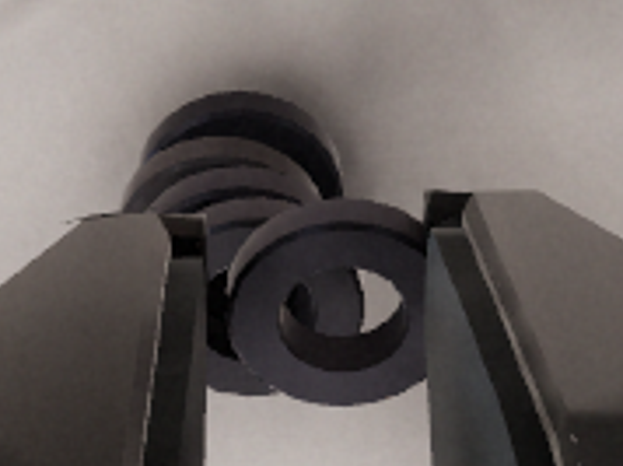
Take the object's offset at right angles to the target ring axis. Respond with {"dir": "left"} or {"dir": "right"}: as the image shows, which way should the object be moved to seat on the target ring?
{"dir": "left"}
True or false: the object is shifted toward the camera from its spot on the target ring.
True
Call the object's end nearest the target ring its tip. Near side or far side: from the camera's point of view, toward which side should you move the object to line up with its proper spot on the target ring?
Far side
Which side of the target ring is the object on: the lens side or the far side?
the lens side
